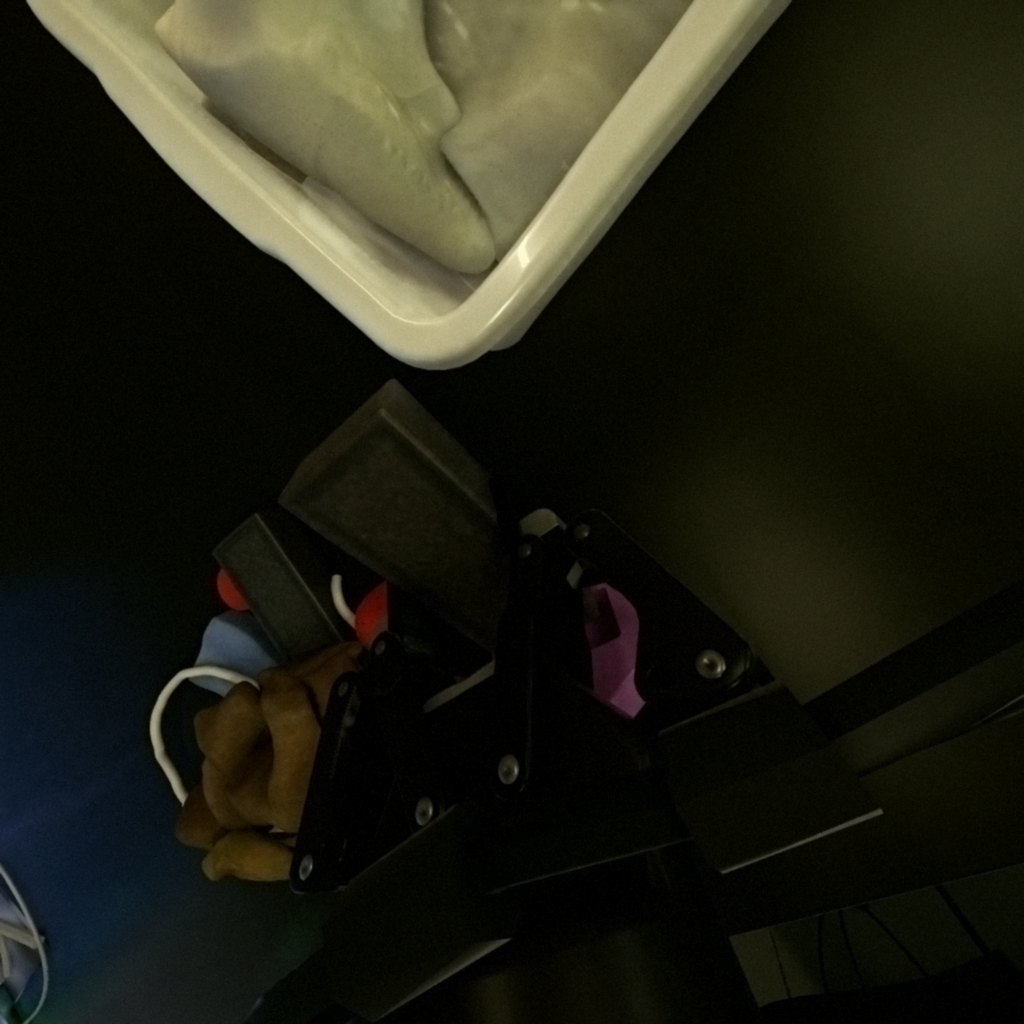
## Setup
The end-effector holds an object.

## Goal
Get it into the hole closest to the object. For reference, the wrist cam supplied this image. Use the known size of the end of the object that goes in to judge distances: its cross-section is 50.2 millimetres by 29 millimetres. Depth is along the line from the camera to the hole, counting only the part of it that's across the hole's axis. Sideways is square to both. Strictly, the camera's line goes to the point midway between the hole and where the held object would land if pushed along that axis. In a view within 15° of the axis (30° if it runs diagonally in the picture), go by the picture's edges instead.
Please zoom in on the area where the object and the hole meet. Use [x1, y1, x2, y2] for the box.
[170, 370, 680, 880]
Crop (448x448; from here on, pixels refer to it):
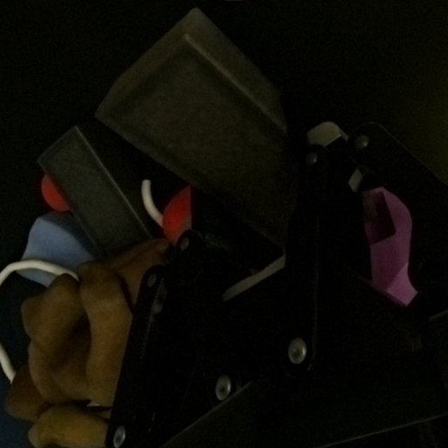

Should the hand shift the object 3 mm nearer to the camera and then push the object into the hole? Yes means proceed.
No. Swing the object's rear end 5° to the right and 2° further from the camera, pivoting on its leading end. Then make that move, and push it straight in.

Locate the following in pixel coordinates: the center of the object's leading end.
(334, 219)

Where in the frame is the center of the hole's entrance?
(346, 231)

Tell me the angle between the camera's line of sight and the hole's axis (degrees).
47°

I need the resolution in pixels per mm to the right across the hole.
1.8

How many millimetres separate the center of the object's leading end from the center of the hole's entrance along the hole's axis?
9 mm

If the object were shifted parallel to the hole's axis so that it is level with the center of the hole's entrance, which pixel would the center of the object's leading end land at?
(343, 228)
